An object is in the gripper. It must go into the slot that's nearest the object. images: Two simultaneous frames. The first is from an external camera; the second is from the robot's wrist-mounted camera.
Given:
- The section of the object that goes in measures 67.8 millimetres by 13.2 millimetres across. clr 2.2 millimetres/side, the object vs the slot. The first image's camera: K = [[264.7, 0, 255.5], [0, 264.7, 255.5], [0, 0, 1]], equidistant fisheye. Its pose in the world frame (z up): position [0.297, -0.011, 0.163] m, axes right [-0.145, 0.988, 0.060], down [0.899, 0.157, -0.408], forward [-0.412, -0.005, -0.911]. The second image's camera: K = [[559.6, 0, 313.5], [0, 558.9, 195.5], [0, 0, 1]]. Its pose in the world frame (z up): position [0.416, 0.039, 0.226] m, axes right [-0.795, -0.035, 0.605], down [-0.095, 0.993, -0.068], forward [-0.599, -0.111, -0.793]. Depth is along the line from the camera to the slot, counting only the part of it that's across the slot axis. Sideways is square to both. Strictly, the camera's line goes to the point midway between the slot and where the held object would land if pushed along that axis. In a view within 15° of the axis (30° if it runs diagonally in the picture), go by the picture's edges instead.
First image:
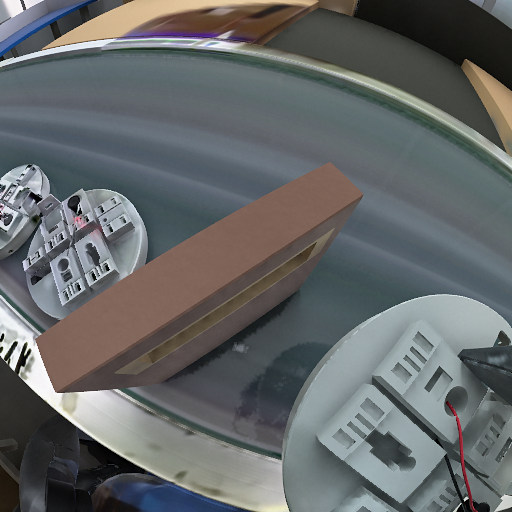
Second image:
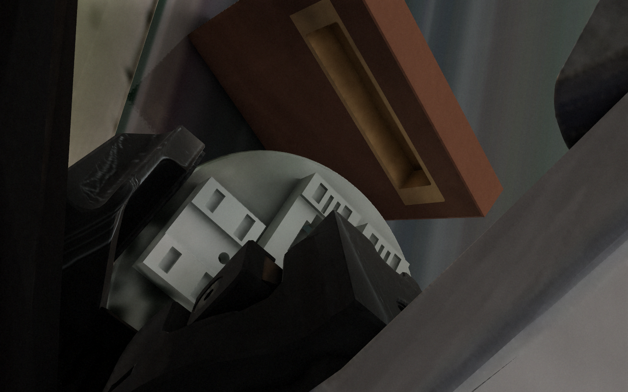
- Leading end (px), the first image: x=331, y=350
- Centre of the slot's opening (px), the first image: x=233, y=305
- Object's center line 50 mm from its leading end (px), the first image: x=427, y=438
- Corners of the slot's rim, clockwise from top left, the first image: x=135, y=361, x=318, y=240, x=306, y=260, x=152, y=363
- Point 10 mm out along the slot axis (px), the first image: x=250, y=329
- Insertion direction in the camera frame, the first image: [-0.59, -0.75, 0.30]
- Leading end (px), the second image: x=353, y=198
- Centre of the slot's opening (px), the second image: x=370, y=112
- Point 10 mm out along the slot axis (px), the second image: x=355, y=127
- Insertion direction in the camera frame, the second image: [0.59, -0.63, 0.50]
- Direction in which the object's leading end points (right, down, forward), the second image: [0.46, -0.72, 0.52]
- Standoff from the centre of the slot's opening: 31.8 mm
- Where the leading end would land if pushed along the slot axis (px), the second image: x=400, y=145
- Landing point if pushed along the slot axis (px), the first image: x=272, y=275
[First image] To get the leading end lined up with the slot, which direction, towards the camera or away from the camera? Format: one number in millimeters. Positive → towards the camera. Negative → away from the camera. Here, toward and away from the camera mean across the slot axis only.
-1.2
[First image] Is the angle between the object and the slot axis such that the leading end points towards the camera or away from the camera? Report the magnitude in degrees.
Away, 3 degrees
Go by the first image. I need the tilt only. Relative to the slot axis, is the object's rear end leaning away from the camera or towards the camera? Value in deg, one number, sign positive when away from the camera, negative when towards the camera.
-3
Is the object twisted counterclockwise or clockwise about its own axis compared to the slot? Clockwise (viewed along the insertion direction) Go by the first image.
Counterclockwise
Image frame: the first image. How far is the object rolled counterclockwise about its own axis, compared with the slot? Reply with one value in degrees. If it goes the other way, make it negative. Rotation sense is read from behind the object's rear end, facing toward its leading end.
+8
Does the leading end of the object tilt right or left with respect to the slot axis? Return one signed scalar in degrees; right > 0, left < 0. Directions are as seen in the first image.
-8
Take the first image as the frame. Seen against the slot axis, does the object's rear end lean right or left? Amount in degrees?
Right, 8 degrees
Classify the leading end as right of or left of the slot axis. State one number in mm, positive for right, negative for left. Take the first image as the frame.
+16.6
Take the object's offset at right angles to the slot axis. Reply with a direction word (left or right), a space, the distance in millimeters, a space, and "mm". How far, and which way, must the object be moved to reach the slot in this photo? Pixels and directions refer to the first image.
left 16.6 mm
